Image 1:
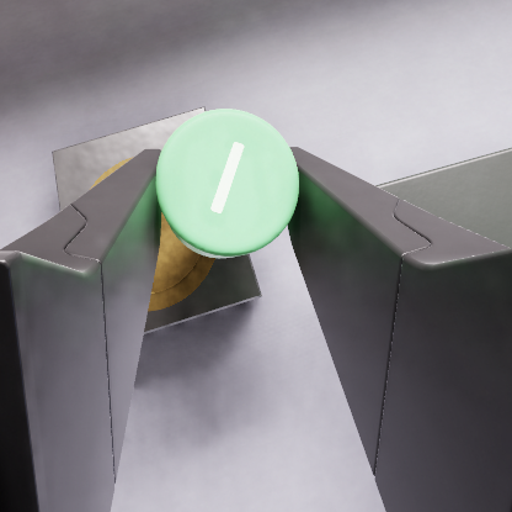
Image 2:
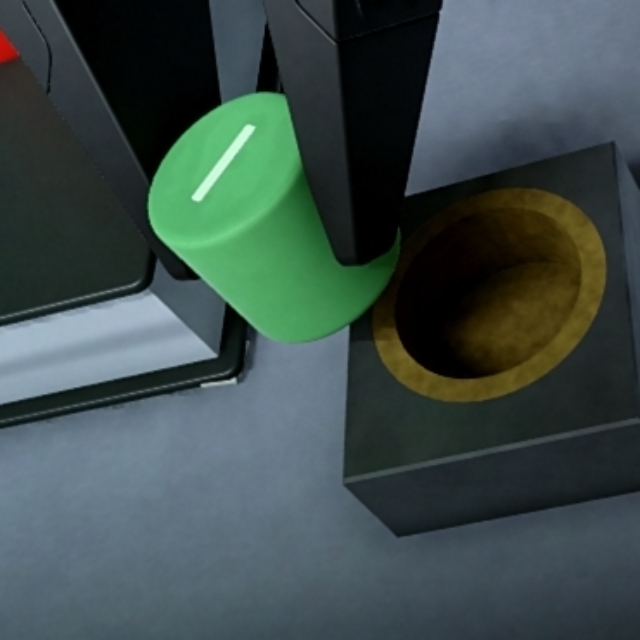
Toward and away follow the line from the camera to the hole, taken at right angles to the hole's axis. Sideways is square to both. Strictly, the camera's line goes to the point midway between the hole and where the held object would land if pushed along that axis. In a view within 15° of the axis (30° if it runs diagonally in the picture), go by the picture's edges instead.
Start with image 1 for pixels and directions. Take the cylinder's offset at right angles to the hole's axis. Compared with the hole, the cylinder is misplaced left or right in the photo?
Right
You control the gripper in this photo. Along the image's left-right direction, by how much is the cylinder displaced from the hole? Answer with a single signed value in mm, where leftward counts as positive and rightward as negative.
-20.7 mm
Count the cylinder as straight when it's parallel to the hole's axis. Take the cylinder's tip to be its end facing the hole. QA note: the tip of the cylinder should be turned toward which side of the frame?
Right
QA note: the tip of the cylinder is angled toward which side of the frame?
Left
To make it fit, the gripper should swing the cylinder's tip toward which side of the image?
Right
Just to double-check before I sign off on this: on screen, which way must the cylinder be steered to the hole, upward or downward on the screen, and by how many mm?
Downward, 5.8 mm
